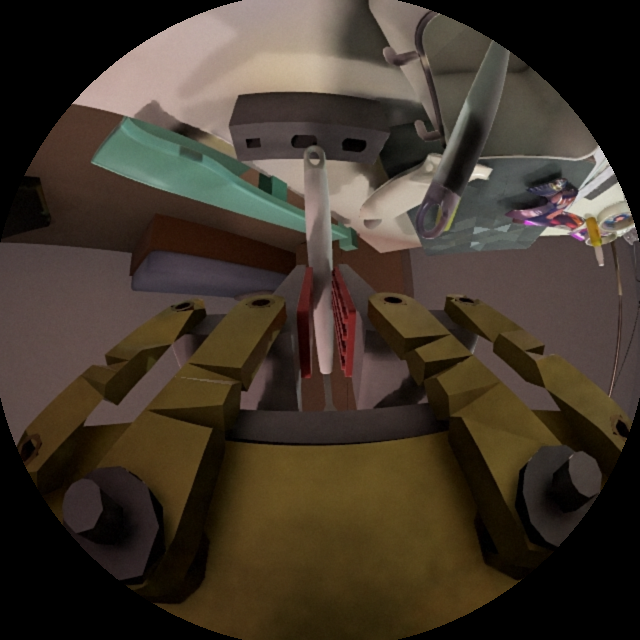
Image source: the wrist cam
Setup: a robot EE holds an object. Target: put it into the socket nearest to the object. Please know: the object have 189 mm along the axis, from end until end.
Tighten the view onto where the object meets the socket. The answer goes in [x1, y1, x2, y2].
[250, 110, 360, 220]
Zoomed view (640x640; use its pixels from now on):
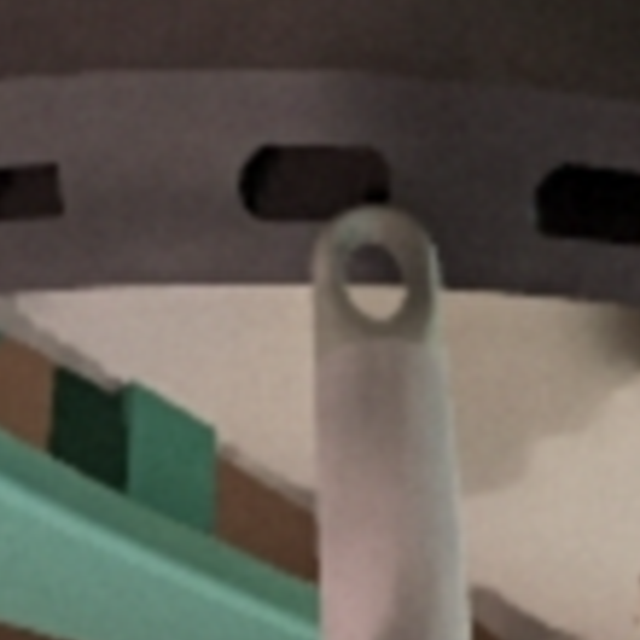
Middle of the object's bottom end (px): (370, 215)
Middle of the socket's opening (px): (315, 184)
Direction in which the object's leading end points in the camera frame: [-0.05, -1.00, 0.02]
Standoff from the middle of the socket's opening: 2.0 mm
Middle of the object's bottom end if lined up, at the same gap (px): (315, 196)
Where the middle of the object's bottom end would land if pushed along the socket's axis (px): (370, 203)
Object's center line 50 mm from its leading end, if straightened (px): (385, 580)

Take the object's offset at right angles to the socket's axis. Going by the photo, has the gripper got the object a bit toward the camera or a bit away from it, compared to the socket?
A bit away from the camera, 3.5 mm.

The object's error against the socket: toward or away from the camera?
Away

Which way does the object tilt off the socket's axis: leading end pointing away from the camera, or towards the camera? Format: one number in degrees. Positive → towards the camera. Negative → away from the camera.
+0.6
